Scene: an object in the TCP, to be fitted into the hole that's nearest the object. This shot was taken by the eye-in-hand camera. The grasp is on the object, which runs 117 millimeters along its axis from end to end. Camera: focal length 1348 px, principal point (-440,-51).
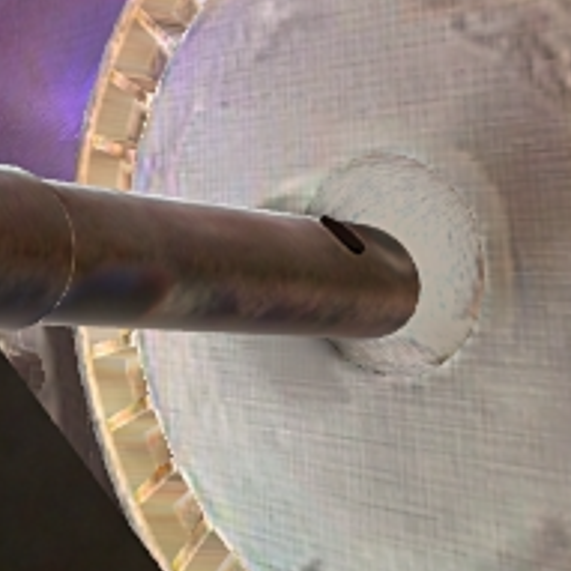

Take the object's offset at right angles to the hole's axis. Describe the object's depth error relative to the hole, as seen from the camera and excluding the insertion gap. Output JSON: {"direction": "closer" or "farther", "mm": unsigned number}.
{"direction": "closer", "mm": 2}

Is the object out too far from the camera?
No

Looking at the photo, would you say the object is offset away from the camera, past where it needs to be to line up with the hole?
No

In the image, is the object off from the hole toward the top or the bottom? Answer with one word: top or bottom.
bottom

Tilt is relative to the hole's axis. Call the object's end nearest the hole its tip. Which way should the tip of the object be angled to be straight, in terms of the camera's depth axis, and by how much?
Toward the camera, 19°

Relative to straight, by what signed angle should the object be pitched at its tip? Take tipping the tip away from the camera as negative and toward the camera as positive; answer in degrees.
+19°

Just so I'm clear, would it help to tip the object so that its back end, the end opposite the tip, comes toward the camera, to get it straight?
No
